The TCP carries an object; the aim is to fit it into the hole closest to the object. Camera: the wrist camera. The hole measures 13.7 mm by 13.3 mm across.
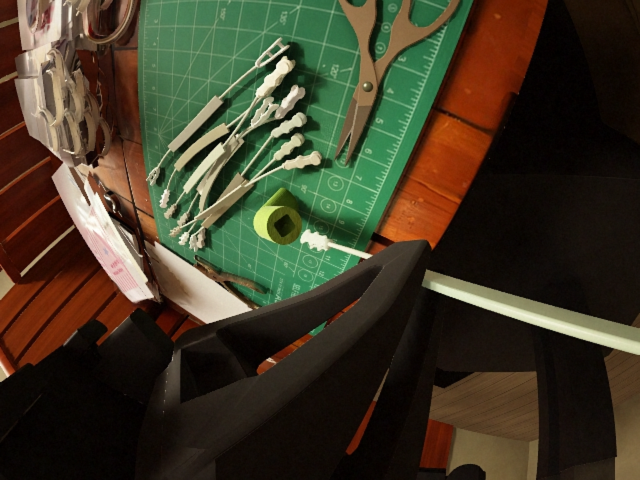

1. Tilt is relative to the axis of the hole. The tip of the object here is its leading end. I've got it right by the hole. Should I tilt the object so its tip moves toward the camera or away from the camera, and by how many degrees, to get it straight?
Tip toward the camera, 2°
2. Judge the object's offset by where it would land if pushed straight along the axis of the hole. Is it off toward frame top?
No
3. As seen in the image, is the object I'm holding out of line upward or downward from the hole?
downward
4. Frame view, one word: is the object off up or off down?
down
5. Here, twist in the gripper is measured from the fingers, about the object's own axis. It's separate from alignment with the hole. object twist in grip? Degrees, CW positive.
-21°
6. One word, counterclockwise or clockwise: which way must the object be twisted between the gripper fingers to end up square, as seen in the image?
clockwise
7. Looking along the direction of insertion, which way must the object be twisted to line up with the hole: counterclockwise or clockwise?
clockwise
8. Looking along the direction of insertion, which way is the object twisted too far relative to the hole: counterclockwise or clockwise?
counterclockwise
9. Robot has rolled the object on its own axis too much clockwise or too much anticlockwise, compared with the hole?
anticlockwise
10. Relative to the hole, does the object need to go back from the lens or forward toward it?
Forward toward the lens, 8.1 mm.
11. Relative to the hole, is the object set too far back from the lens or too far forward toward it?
Too far back from the lens, 8.1 mm.
